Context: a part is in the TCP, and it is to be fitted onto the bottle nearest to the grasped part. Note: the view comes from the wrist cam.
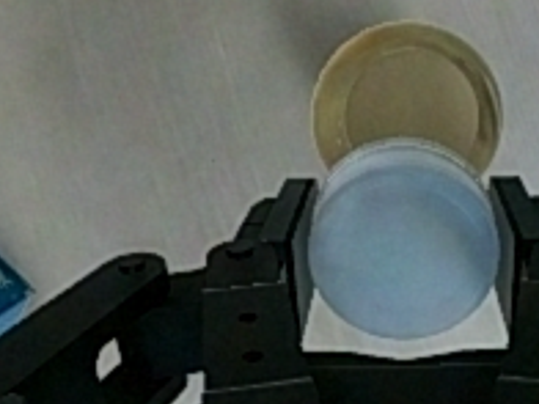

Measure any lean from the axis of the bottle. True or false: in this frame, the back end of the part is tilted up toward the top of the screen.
False
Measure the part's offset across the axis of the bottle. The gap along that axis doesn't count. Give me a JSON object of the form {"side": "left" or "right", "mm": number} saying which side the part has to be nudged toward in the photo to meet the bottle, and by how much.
{"side": "right", "mm": 3}
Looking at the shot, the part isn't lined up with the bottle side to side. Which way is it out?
Left
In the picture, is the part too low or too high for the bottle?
It's too low in the picture.
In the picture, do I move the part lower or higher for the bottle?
Move it higher in the picture.
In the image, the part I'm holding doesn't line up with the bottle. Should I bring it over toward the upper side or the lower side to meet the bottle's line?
upper
